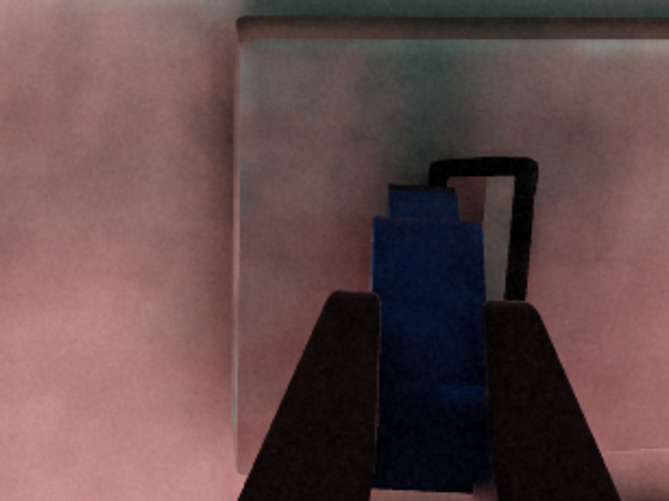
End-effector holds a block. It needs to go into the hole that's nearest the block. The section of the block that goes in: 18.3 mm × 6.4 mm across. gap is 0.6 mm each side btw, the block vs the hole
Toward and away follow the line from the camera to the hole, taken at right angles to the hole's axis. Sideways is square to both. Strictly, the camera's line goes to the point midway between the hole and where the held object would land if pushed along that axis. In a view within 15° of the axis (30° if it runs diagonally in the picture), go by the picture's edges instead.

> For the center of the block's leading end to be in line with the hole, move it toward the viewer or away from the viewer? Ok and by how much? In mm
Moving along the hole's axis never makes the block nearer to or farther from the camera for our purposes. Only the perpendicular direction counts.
Away, 6.5 mm
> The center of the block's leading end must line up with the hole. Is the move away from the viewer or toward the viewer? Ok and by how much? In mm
Away, 6.5 mm
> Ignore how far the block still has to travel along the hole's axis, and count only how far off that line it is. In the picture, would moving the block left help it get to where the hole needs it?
No
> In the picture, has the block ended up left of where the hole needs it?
Yes
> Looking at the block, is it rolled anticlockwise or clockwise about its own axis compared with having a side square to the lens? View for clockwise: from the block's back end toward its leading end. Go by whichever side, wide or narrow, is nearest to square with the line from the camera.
Clockwise
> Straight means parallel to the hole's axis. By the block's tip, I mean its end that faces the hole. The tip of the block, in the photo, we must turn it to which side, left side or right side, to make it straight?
left
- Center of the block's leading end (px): [415, 271]
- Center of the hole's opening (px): [475, 261]
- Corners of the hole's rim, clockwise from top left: [446, 176], [518, 174], [502, 342], [434, 345]
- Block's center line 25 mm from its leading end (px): [424, 423]
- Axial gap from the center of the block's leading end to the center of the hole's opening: 7.7 mm
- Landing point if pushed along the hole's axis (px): [400, 238]
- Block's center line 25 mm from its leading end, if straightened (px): [480, 417]
